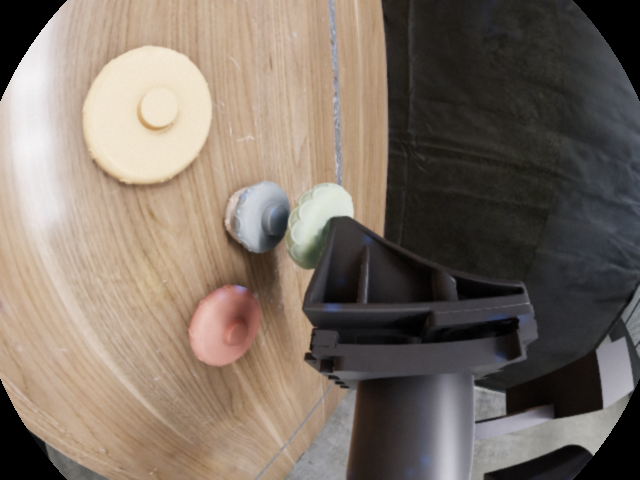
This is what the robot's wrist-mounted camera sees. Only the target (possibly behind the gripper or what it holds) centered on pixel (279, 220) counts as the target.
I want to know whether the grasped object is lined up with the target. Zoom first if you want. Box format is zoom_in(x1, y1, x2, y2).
zoom_in(230, 110, 380, 260)
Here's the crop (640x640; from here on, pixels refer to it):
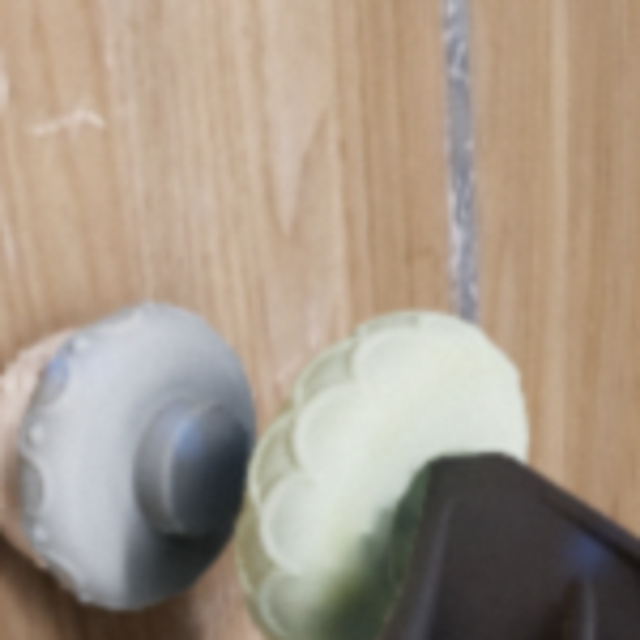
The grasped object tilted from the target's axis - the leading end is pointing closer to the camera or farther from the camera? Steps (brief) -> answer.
If it were straight, the grasped object would be seen about 59° from end-on
It's seen about 54° from end-on
Its back end leans 59 - 54 = 5° closer to the camera, so its leading end points farther from the camera
=> farther
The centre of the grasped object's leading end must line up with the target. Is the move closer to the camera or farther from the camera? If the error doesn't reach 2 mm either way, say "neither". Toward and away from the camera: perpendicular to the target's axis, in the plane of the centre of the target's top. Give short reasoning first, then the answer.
Leading end at (359, 485), target at (212, 471)
Gap along the axis ≈ 29.6 mm
Pushed straight on, it lands at (232, 460)
Its miss has a component of 17.2 px farther from the camera
Scale that way ≈ 3.25 px/mm
Offset = 17.2 / 3.25 = 5.3 mm
=> closer
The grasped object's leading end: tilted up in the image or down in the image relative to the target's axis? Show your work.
Leading end at (359, 485)
10 mm back along its center line: (402, 504)
If it were straight, that would be at (407, 495)
The difference has a component of 10.1 px down in the image
At about 5.74 px/mm, that's 10.1 / 5.74 = 1.8 mm
Its back end leans asin(1.8 / 10) = 10° that way, so its leading end points up in the image
=> up
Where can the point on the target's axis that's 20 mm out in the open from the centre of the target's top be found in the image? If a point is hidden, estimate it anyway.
(296, 489)
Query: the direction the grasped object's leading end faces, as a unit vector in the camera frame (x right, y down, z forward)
[-0.76, -0.37, 0.54]
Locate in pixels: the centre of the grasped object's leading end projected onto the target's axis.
(340, 498)
